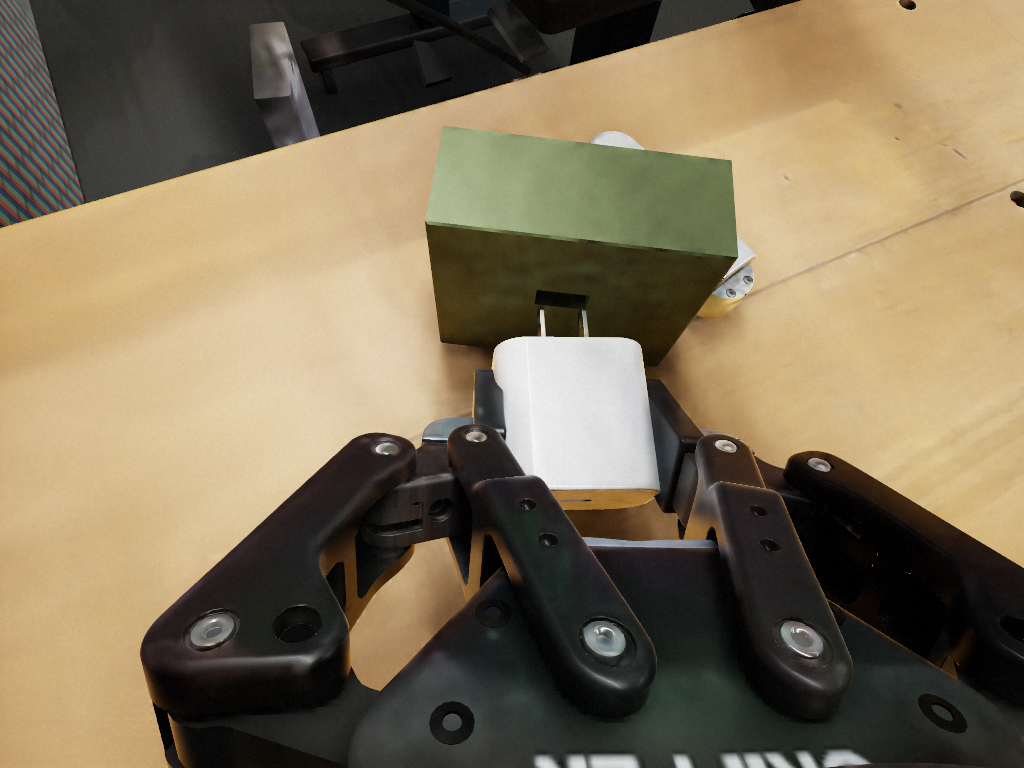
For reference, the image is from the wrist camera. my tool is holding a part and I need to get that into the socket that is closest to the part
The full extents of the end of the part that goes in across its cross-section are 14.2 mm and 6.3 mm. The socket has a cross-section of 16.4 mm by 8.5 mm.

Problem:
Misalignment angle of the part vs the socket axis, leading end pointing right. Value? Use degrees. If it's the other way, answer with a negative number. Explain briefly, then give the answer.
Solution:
Leading end at [560, 309]
50 mm back along its center line: [573, 471]
If it were straight, that would be at [549, 471]
The difference has a component of 24.3 px right
At about 3.73 px/mm, that's 24.3 / 3.73 = 6.5 mm
Its tail end leans asin(6.5 / 50) = 7° that way, so its leading end points left
Answer: -7

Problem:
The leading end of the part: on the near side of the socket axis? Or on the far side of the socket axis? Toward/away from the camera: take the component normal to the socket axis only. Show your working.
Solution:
Leading end at [560, 309], socket at [561, 300]
Gap along the axis ≈ 5.4 mm
Pushed straight in, it lands at [562, 294]
Its miss has a component of 5.4 px to the near side
Scale that way ≈ 1.71 px/mm
Offset = 5.4 / 1.71 = 3.2 mm
Answer: Near side

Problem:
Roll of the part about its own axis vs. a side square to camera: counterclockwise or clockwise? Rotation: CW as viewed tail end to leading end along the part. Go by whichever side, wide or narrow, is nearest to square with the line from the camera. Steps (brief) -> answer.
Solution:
Across its leading end, its midline runs from [537, 309] to [583, 310]
Square to the camera, that would run from [537, 311] to [584, 307]
So it's rolled about 12° clockwise
Answer: Clockwise

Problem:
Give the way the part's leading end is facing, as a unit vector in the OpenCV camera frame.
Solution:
[-0.03, -0.92, 0.39]
